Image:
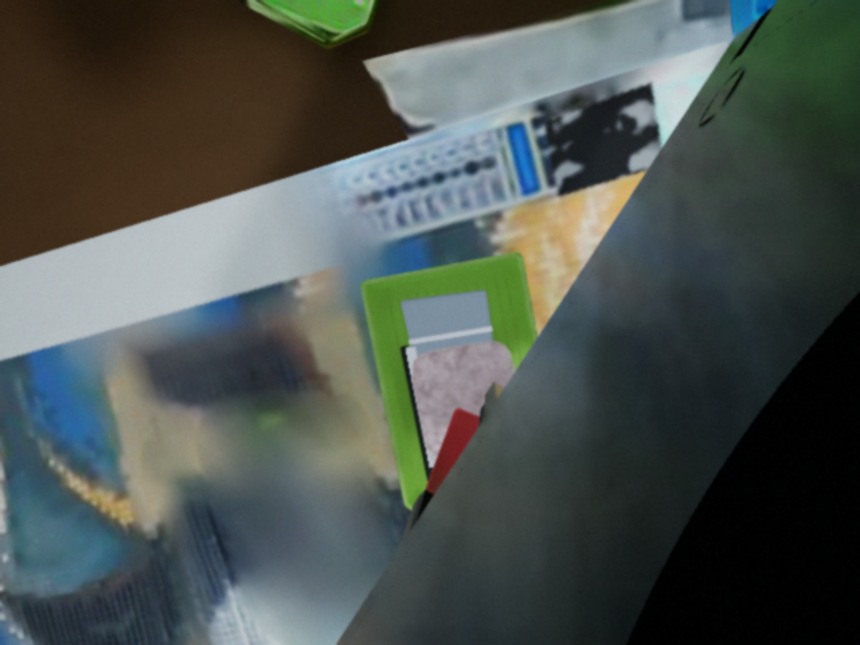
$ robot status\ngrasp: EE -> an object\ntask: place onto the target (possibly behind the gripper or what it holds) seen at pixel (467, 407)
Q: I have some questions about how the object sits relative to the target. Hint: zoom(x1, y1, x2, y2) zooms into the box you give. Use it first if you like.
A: zoom(340, 270, 640, 570)
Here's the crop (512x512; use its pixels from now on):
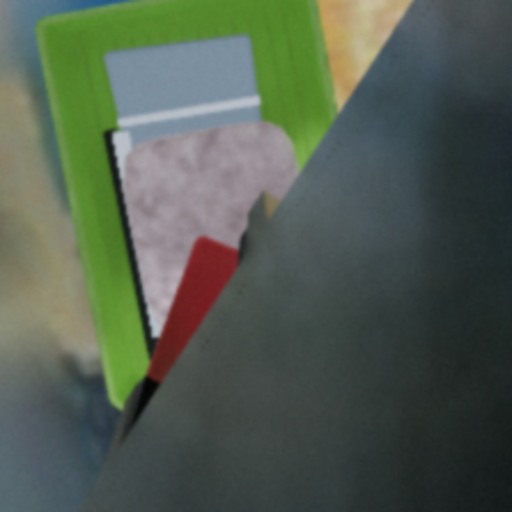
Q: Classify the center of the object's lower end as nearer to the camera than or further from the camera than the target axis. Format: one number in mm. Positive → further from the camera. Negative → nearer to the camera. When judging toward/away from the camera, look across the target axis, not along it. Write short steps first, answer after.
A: Leading end at [250, 336], target at [217, 235]
Gap along the axis ≈ 34.8 mm
Pushed straight on, it lands at [260, 254]
Its miss has a component of 10.7 px further from the camera
Scale that way ≈ 5.52 px/mm
Offset = 10.7 / 5.52 = 1.9 mm
Answer: 1.9
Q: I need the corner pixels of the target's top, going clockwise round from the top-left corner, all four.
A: [121, 156], [283, 131], [314, 313], [156, 333]
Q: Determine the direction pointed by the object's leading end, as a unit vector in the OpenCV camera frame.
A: [0.14, -0.15, 0.98]
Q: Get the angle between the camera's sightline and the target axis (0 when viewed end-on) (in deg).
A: 19°
